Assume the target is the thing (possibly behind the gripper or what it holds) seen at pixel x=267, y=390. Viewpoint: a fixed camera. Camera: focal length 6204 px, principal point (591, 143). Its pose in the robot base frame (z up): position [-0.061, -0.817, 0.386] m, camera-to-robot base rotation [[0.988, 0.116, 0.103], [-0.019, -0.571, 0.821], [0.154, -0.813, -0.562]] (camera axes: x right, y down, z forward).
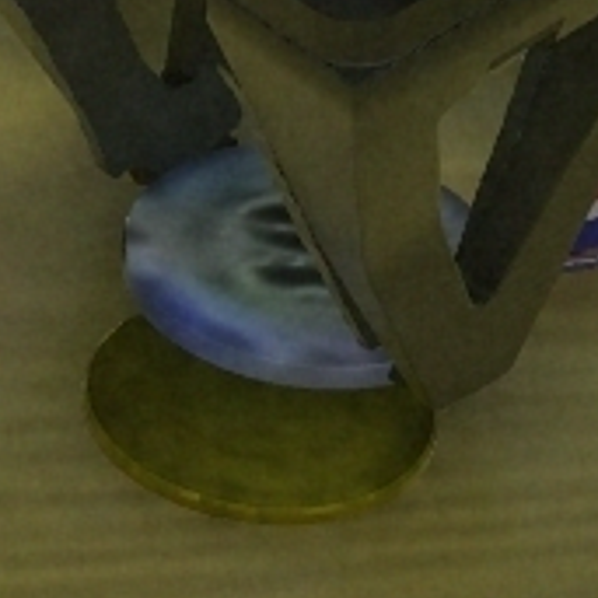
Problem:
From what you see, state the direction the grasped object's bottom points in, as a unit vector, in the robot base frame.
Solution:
[0.02, 0.00, -1.00]

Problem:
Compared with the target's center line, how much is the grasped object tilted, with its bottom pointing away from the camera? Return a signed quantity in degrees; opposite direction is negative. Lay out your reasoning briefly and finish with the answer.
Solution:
Bottom at (310, 275)
10 mm back along its center line: (320, 198)
If it were straight, that would be at (323, 198)
The difference has a component of 0.2 px toward the camera
At about 5.51 px/mm, that's 0.2 / 5.51 = 0.0 mm
Its upper end leans asin(0.0 / 10) = 0° that way
Answer: 0

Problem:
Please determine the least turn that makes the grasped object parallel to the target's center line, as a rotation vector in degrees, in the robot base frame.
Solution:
[0, 1, 0]

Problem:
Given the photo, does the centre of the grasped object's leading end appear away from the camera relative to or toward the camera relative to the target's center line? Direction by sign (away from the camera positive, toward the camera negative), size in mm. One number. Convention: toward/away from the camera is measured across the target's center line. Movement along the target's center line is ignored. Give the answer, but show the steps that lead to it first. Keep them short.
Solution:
Bottom at (310, 275), target at (267, 390)
Gap along the axis ≈ 1.4 mm
Pushed straight on, it lands at (309, 285)
Its miss has a component of 109.7 px away from the camera
Scale that way ≈ 5.71 px/mm
Offset = 109.7 / 5.71 = 19.2 mm
Answer: +19.2

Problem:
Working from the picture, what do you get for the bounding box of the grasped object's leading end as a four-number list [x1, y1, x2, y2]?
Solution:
[120, 164, 498, 391]

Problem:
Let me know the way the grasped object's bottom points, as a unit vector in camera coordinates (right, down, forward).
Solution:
[-0.13, 0.81, 0.57]
